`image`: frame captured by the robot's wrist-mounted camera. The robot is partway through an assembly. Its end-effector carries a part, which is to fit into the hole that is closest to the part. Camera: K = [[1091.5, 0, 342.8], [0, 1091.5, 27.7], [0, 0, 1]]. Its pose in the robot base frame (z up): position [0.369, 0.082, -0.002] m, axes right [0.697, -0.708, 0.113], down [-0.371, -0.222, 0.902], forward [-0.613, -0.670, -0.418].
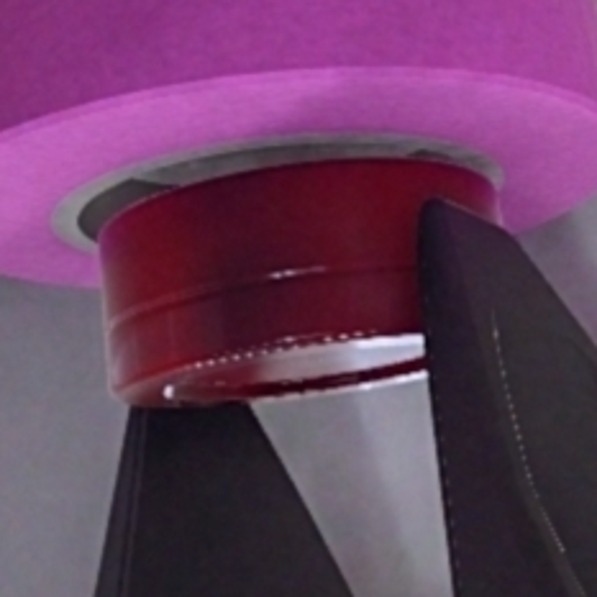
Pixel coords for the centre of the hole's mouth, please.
(281, 210)
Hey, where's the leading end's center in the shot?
(300, 220)
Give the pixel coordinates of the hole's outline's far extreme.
(287, 257)
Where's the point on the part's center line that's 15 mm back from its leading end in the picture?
(316, 356)
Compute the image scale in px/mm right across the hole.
8.7
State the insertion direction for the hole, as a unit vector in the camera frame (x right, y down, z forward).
[-0.11, -0.90, 0.42]
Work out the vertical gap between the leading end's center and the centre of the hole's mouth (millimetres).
2 mm
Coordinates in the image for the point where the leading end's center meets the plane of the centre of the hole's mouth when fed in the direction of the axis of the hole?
(298, 203)
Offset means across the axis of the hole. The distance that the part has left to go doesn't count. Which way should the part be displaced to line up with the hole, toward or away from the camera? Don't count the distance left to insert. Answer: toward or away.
away
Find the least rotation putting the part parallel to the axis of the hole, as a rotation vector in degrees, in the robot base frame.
[-1, 0, 0]
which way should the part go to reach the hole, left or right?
left
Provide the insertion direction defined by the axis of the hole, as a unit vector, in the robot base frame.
[0.00, 0.00, -1.00]
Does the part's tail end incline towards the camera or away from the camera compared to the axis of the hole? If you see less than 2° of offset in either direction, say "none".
none
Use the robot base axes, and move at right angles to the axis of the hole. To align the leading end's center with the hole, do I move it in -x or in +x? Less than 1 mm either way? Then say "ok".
-x
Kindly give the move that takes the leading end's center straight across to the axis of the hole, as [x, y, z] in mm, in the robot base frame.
[-3.1, -0.2, 0.0]
